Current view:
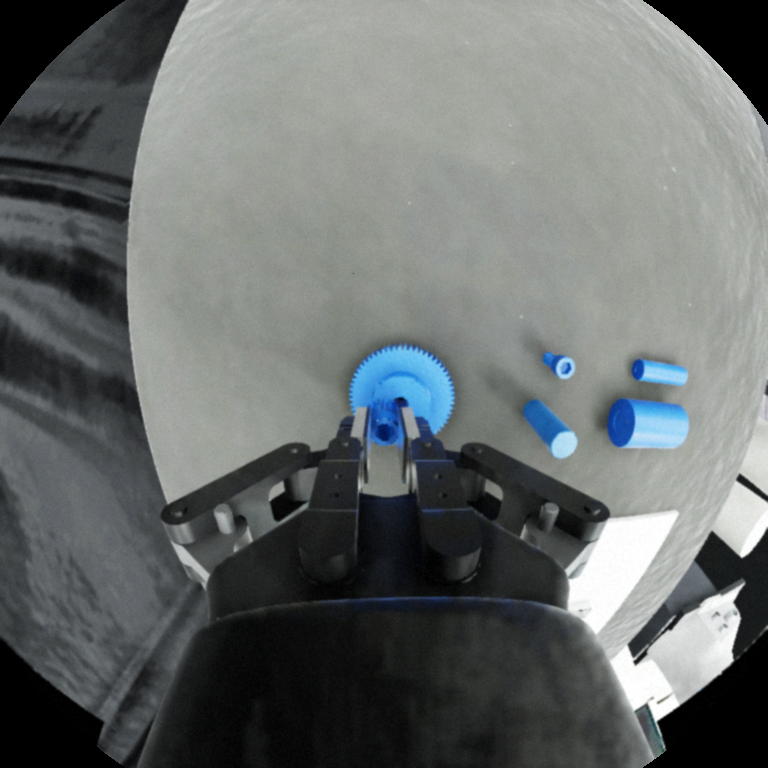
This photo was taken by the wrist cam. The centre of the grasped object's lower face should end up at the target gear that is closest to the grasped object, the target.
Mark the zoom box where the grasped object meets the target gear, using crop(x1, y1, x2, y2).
crop(310, 320, 470, 480)
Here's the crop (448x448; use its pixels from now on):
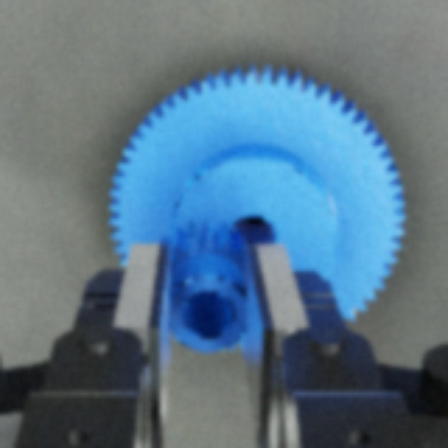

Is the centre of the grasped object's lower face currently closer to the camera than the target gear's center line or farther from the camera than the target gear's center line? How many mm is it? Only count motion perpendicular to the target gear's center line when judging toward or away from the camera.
Farther, 8 mm

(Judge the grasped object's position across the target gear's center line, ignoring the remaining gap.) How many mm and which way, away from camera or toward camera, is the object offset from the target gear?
8 mm away from the camera.

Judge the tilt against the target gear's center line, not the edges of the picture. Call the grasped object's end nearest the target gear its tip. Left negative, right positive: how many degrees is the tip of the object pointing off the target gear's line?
-7°

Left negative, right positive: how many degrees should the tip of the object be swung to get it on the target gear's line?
7°

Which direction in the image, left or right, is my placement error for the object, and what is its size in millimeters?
Left, 8 mm
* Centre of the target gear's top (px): (253, 237)
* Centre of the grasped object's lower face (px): (205, 270)
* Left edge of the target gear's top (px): (170, 219)
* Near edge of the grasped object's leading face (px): (216, 219)
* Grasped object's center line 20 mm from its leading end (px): (208, 314)
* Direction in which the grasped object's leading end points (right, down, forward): [-0.03, -0.29, 0.96]
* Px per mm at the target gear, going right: 5.1
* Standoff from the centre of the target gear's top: 3 mm
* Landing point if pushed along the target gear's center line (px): (207, 265)
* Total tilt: 7 deg
